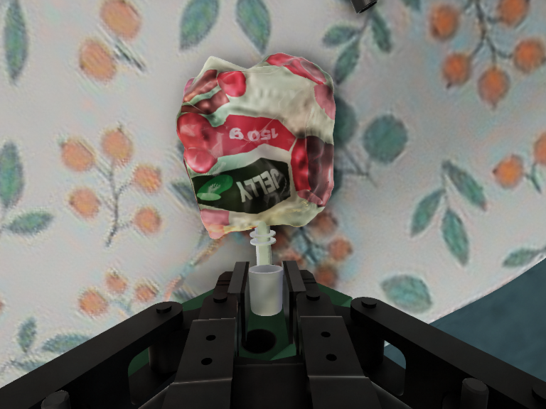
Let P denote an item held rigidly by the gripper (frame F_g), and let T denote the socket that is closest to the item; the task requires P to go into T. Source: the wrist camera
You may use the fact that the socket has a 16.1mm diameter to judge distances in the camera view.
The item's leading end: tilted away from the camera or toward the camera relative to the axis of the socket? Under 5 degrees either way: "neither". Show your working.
If it were straight, the item would be seen about 56° from end-on
It's seen about 69° from end-on
Its tail end leans 69 - 56 = 13° away from the camera, so its leading end points toward the camera
=> Toward

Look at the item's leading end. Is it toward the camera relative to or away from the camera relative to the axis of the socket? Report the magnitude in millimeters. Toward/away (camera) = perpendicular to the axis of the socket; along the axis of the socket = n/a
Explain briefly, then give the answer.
Leading end at (266, 311), socket at (258, 340)
Gap along the axis ≈ 14.7 mm
Pushed straight in, it lands at (267, 337)
Its miss has a component of 2.2 px away from the camera
Scale that way ≈ 1.42 px/mm
Offset = 2.2 / 1.42 = 1.5 mm
=> Away, 1.5 mm

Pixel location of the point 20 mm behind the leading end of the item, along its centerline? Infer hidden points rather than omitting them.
(265, 268)

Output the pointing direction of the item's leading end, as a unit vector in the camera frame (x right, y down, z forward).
[0.02, 1.00, 0.04]

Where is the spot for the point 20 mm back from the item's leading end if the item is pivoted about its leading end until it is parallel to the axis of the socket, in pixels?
(265, 272)

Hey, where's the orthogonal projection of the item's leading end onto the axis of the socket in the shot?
(257, 313)
